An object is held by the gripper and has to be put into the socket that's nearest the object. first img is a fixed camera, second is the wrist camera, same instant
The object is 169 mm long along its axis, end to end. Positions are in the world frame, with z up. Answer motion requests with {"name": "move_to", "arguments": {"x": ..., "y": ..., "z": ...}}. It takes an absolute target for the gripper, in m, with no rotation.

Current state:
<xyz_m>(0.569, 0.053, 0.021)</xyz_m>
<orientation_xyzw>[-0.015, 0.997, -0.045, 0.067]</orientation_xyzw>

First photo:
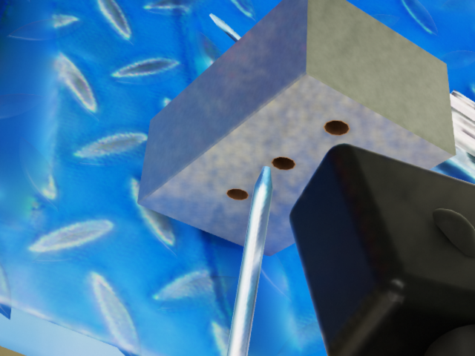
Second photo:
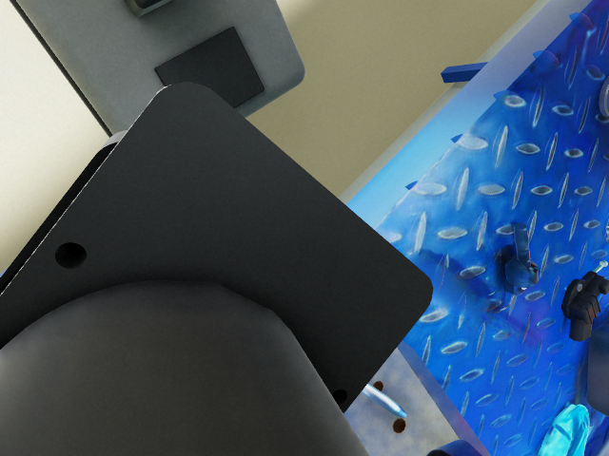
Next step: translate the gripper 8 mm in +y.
{"name": "move_to", "arguments": {"x": 0.569, "y": 0.061, "z": 0.021}}
